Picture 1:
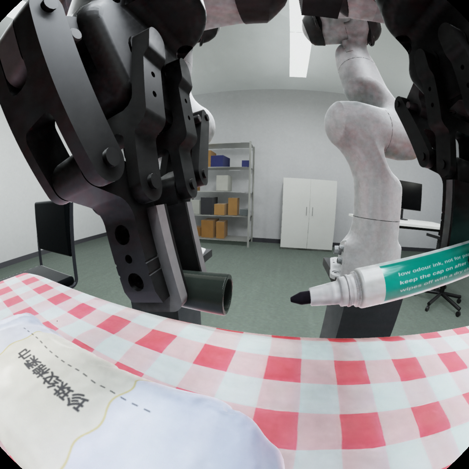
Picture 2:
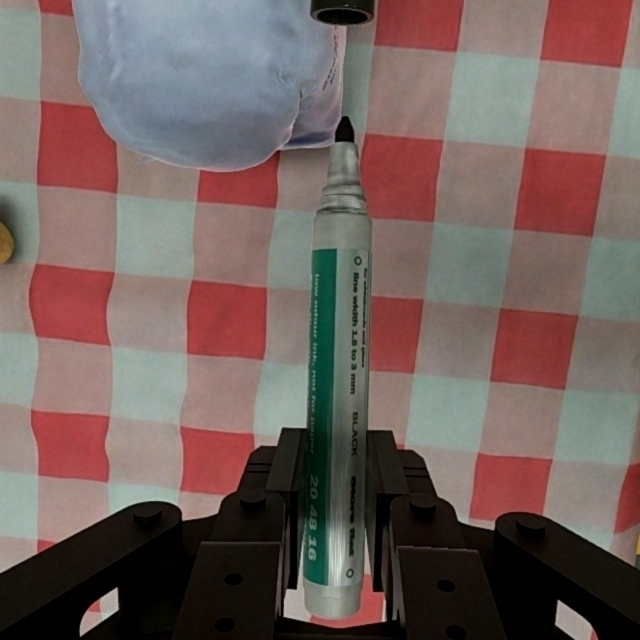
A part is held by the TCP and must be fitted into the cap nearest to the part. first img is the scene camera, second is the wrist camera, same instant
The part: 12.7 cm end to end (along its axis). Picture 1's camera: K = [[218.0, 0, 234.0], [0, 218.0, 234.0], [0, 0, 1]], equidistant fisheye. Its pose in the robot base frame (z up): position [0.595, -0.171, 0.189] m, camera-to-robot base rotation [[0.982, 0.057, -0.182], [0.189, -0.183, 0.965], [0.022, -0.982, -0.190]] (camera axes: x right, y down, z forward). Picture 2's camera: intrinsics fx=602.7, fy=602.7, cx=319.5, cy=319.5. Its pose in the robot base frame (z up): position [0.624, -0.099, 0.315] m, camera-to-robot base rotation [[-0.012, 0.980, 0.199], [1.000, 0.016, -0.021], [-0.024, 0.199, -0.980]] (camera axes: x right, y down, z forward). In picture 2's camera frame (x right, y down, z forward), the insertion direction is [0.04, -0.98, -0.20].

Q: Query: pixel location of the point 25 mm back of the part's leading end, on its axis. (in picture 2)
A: (342, 212)
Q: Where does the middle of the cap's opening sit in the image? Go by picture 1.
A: (227, 294)
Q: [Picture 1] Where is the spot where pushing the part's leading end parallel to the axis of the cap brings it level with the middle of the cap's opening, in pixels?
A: (229, 293)
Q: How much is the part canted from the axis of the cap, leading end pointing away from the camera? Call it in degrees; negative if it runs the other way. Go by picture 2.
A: +13
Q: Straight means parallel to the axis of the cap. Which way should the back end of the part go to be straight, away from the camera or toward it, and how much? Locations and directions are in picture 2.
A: Away from the camera, 13 degrees.
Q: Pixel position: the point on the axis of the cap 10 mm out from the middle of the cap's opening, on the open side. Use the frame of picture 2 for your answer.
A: (340, 59)
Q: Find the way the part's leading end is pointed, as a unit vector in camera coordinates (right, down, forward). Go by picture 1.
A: [-0.96, 0.15, 0.23]
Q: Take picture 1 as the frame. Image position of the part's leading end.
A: (290, 299)
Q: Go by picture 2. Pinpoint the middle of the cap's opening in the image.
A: (342, 17)
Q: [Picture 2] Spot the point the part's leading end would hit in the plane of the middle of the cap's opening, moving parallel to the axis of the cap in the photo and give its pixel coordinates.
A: (350, 17)
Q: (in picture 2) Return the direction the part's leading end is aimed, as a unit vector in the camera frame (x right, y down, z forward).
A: [0.03, -1.00, 0.02]
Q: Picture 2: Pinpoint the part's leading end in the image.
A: (345, 116)
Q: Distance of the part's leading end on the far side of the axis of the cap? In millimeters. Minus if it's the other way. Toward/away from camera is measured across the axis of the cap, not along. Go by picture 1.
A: +1.9
